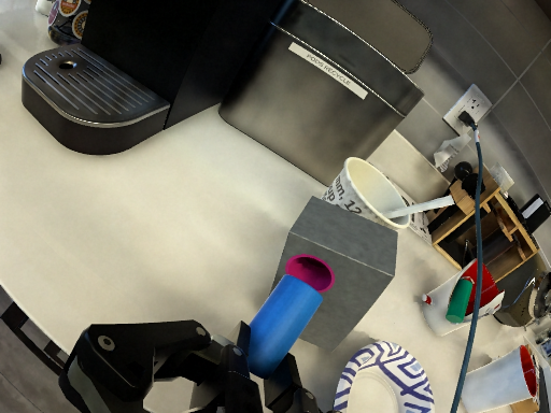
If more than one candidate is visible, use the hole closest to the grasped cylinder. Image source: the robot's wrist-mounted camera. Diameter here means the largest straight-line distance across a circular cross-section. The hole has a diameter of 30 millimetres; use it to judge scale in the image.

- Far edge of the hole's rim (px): [303, 288]
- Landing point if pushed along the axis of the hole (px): [309, 275]
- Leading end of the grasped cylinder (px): [303, 287]
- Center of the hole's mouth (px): [309, 274]
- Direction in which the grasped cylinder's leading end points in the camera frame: [0.56, -0.74, 0.37]
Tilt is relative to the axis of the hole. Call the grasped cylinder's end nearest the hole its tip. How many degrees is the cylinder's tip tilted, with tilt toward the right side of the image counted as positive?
8°
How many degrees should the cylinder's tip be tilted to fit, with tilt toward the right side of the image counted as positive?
-8°
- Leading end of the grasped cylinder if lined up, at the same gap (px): [303, 286]
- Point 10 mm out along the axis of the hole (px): [304, 285]
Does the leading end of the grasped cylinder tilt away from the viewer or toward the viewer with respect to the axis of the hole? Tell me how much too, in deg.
Toward, 29 degrees
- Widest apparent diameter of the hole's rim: 45 px
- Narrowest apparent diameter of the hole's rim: 31 px
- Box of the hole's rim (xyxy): [288, 256, 331, 290]
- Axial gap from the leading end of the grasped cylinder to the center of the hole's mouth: 11 mm
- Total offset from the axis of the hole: 0 mm
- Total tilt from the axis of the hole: 30 degrees
